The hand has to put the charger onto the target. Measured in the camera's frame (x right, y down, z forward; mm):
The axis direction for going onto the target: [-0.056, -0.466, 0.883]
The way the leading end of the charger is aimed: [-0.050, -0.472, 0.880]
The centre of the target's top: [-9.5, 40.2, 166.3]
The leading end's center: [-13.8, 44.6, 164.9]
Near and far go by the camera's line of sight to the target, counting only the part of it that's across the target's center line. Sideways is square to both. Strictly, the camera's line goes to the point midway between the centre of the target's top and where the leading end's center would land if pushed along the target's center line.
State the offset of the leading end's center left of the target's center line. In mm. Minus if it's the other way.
4
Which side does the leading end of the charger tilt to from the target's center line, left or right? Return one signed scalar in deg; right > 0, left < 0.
0.3
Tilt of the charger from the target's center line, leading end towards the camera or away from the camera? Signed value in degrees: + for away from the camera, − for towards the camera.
-0.4
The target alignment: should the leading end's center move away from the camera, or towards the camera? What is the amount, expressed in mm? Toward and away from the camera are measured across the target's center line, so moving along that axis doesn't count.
3 mm towards
